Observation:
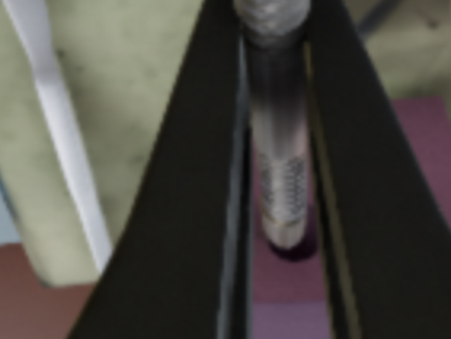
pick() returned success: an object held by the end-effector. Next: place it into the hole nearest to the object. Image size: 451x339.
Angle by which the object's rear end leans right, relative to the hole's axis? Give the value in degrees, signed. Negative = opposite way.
1
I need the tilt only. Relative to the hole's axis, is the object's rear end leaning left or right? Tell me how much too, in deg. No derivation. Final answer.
Right, 1°
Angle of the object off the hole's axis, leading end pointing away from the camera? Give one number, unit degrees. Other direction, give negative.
11
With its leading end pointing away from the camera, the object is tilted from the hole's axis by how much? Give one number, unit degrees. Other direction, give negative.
11
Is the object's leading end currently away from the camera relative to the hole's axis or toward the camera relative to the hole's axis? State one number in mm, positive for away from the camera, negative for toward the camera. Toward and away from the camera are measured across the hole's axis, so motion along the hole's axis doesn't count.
-1.7
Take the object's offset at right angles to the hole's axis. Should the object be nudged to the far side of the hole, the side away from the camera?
Yes
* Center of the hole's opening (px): (293, 229)
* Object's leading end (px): (284, 231)
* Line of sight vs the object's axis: 13°
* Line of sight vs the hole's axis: 24°
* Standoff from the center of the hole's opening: 2.9 mm
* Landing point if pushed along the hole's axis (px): (285, 238)
